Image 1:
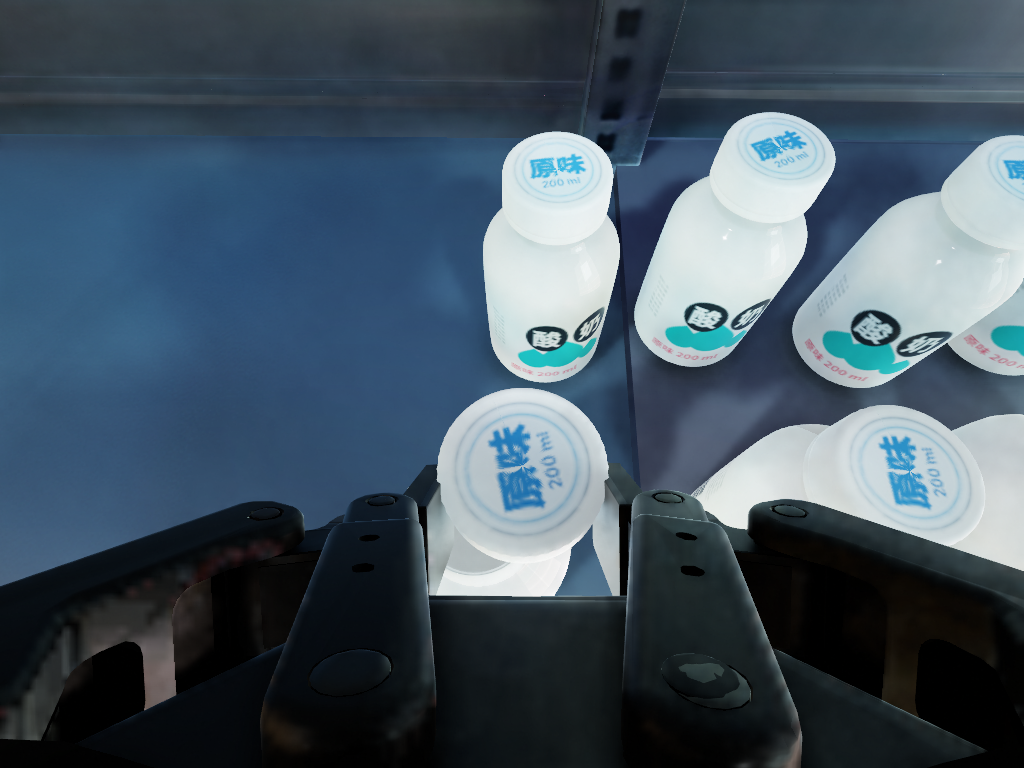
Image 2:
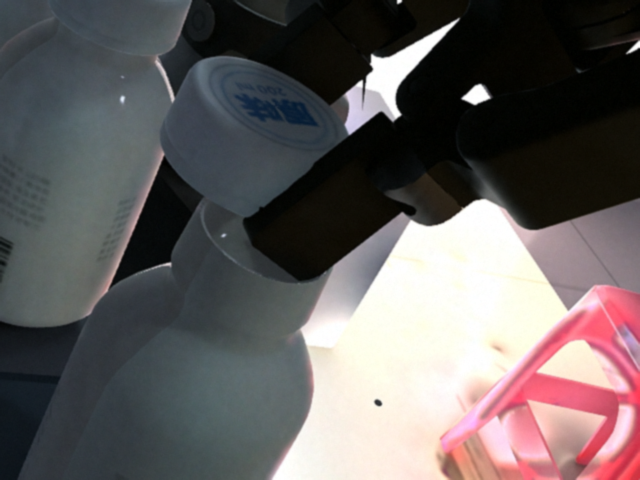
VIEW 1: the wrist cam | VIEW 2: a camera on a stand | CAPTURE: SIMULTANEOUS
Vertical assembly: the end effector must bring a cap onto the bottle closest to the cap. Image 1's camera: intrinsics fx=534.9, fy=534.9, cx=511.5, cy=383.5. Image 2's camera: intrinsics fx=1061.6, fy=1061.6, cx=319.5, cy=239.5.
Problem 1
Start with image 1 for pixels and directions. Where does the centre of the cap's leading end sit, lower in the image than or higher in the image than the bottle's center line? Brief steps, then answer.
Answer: Bottom at (522, 481), bottle at (475, 512)
Gap along the axis ≈ 8.5 mm
Pushed straight on, it lands at (522, 488)
Its miss has a component of 23.8 px up in the image
Scale that way ≈ 3.75 px/mm
Offset = 23.8 / 3.75 = 6.3 mm
So: Higher
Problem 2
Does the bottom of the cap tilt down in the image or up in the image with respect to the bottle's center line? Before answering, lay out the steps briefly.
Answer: Bottom at (522, 481)
10 mm back along its center line: (522, 472)
If it were straight, that would be at (523, 471)
The difference has a component of 1.2 px down in the image
At about 4.13 px/mm, that's 1.2 / 4.13 = 0.3 mm
Its top leans asin(0.3 / 10) = 2° that way, so its bottom points up in the image
So: Up
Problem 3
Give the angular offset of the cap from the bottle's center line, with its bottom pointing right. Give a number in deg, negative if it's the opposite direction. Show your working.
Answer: Bottom at (522, 481)
10 mm back along its center line: (522, 472)
If it were straight, that would be at (523, 471)
The difference has a component of 0.6 px left
At about 4.21 px/mm, that's 0.6 / 4.21 = 0.1 mm
Its top leans asin(0.1 / 10) = 1° that way, so its bottom points right
So: 1
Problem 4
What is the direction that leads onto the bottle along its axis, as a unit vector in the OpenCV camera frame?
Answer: [0.01, 0.40, 0.92]
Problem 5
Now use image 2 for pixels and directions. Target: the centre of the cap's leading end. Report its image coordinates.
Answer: (242, 166)
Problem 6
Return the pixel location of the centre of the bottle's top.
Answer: (267, 234)
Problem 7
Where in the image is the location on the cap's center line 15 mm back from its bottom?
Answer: (270, 112)
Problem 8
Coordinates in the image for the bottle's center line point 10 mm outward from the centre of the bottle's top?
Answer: (285, 199)
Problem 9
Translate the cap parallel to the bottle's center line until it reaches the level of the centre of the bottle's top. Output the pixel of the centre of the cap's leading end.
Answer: (227, 195)
